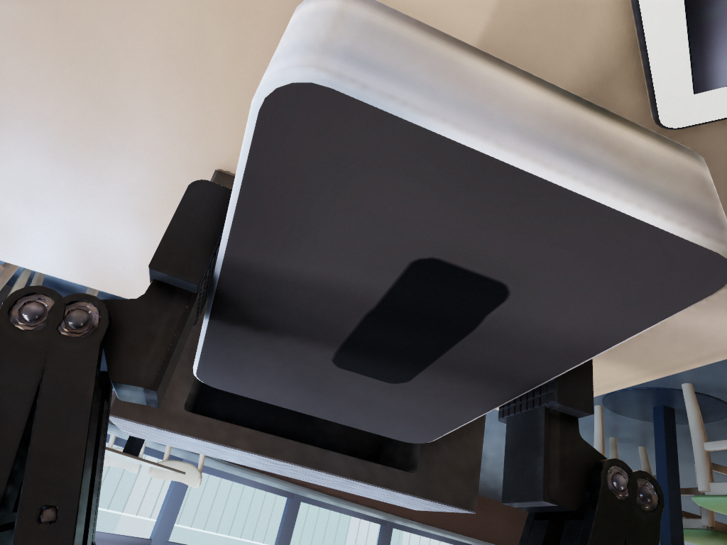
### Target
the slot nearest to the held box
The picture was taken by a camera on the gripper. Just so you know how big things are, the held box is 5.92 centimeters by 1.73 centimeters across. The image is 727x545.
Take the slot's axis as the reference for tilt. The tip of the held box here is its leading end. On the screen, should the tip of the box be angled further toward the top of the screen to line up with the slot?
Yes
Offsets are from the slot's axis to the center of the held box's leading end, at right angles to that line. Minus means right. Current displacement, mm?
0.8 mm
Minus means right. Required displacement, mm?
-0.8 mm
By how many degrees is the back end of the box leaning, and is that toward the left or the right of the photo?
4°, toward the right.
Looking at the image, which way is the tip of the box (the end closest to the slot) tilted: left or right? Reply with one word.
left
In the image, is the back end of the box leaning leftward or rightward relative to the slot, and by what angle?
Rightward, 4°
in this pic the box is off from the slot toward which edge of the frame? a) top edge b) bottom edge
a
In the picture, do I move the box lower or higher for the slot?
Move it lower in the picture.
